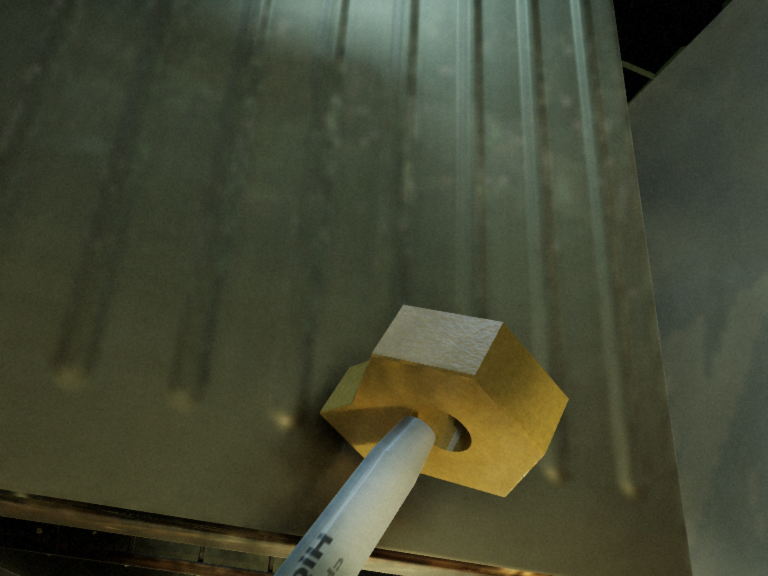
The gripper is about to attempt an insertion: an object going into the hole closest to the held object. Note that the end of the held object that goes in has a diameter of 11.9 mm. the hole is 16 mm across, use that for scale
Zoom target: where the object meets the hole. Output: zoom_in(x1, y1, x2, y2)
zoom_in(290, 296, 570, 576)
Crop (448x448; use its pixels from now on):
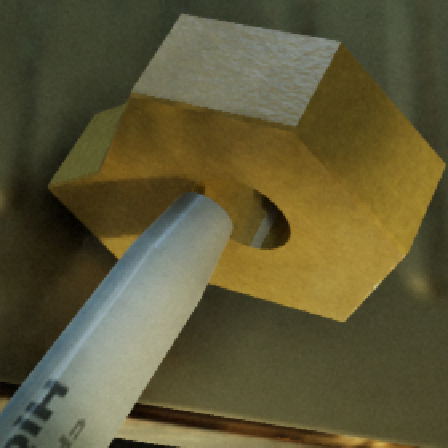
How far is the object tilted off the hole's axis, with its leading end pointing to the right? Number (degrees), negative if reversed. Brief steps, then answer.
Leading end at [206, 213]
30 mm back along its center line: [92, 375]
If it were straight, that would be at [109, 386]
The difference has a component of 20.2 px to the left
At about 7.59 px/mm, that's 20.2 / 7.59 = 2.7 mm
Its tail end leans asin(2.7 / 30) = 5° that way, so its leading end points to the right
Final answer: 5
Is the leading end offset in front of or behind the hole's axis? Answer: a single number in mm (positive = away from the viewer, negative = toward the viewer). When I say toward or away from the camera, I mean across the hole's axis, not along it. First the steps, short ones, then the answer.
Leading end at [206, 213], hole at [240, 213]
Gap along the axis ≈ 4.0 mm
Pushed straight in, it lands at [217, 193]
Its miss has a component of 6.8 px toward the viewer
Scale that way ≈ 3.46 px/mm
Offset = 6.8 / 3.46 = 2.0 mm
Final answer: -2.0
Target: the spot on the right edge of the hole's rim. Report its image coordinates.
[288, 241]
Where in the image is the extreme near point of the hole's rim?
[254, 189]
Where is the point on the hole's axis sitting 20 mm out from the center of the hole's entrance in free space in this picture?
[181, 323]
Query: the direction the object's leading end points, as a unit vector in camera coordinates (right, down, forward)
[0.53, -0.62, 0.58]
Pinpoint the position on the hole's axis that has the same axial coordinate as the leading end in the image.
[229, 234]
